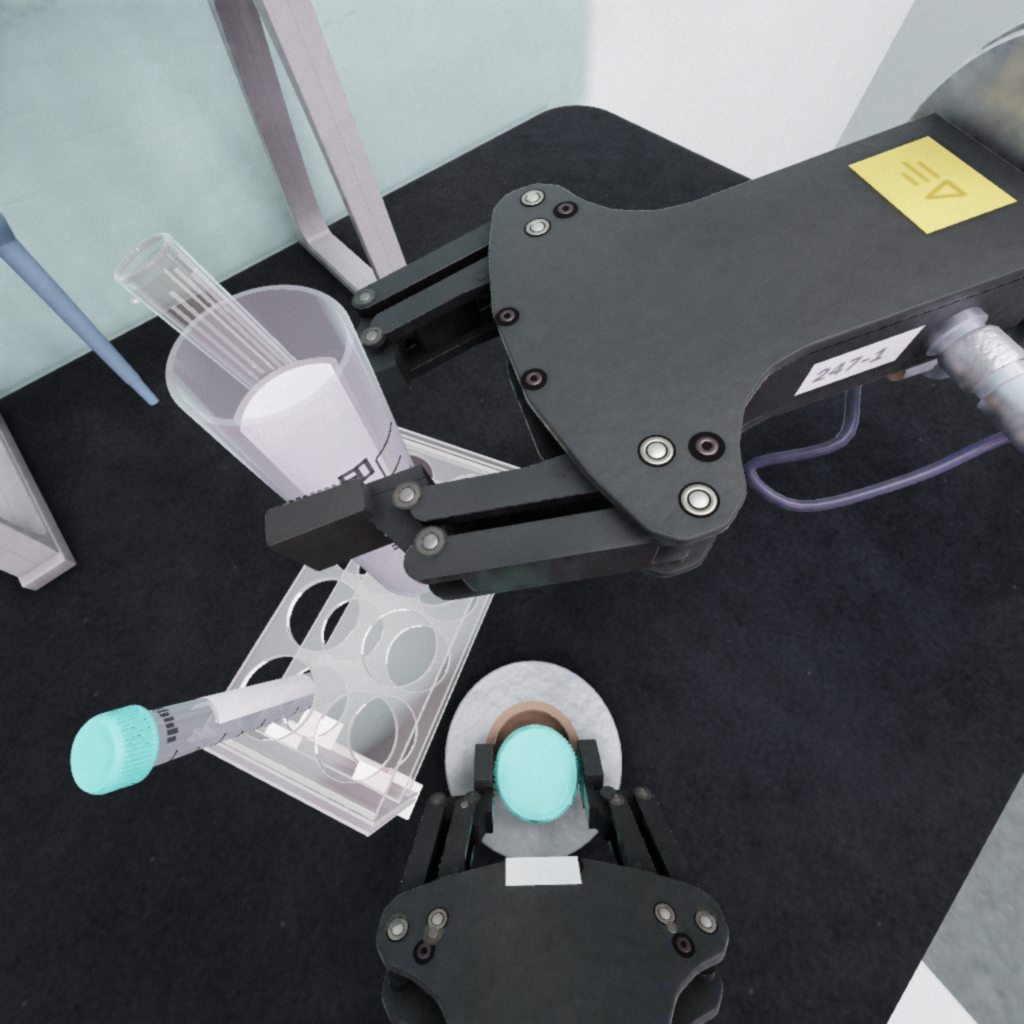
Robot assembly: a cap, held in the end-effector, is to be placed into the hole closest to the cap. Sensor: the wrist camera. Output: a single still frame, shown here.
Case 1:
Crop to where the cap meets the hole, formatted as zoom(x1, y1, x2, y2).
zoom(400, 670, 620, 890)
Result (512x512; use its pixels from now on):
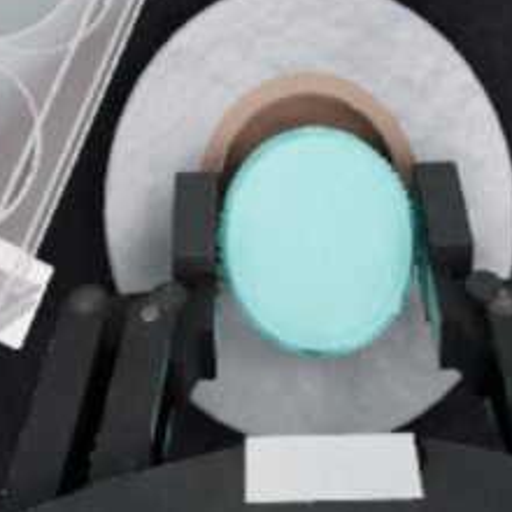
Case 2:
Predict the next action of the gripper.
Shift the cap 1 mm to the left and 6 mm toward the top of the picture. Then slide it straight in.
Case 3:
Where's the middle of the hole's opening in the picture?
[309, 193]
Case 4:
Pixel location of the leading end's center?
[316, 233]
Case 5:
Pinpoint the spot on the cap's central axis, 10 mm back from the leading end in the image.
[318, 237]
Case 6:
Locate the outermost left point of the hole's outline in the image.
[217, 193]
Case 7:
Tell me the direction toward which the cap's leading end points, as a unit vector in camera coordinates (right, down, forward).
[0.01, 0.45, 0.89]
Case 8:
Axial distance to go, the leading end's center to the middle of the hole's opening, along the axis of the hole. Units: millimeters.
Unclear when looking along the axis: probably 0 to 15 mm. A side view would help.
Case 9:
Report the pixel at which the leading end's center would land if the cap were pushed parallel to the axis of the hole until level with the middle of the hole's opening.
[315, 228]
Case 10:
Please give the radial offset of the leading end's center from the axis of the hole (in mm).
6
